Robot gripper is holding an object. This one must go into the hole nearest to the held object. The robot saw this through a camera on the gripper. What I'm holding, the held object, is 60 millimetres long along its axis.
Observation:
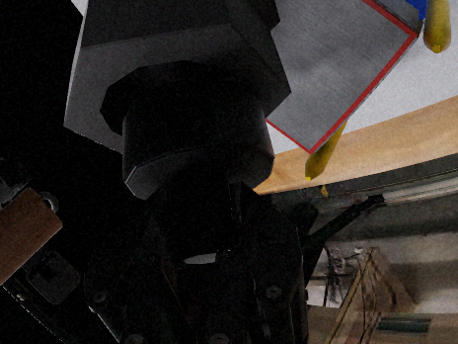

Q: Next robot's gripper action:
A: Move the object 7.3 mm to the left and 3.7 mm toward the viewer. Then slide it straight in.
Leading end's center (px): [192, 118]
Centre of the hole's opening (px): [174, 111]
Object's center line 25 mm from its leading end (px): [199, 171]
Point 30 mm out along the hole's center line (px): [180, 176]
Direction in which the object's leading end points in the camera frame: [-0.12, -0.79, 0.60]
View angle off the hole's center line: 56 deg
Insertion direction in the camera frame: [-0.11, -0.79, 0.60]
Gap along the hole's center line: 2.2 mm
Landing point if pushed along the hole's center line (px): [191, 114]
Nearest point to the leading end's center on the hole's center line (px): [175, 115]
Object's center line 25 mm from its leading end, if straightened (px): [199, 171]
